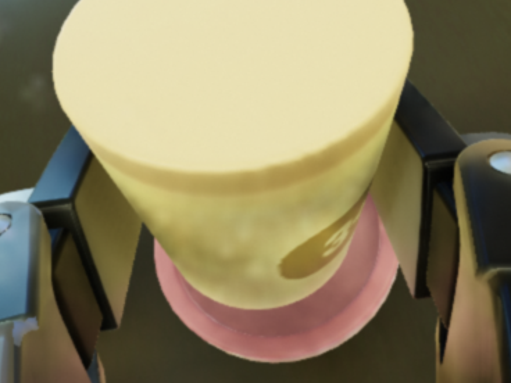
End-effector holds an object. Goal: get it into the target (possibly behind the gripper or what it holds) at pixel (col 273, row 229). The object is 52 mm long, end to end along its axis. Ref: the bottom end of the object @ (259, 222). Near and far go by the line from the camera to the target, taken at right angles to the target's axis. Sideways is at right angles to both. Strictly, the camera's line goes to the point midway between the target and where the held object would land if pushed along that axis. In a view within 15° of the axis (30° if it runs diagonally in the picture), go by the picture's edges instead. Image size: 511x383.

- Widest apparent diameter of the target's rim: 214 px
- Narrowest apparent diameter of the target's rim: 195 px
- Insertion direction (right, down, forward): [0.29, 0.42, 0.86]
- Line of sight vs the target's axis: 24 degrees
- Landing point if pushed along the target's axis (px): (264, 233)
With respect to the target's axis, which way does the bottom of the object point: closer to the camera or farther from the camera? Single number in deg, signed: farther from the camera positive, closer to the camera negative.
-3
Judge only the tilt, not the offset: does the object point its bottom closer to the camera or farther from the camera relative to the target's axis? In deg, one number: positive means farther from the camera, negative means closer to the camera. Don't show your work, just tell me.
-3
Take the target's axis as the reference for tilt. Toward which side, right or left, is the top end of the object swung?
right
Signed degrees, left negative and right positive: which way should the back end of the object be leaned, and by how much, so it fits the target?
-9°
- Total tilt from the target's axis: 9 degrees
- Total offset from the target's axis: 0.20 cm
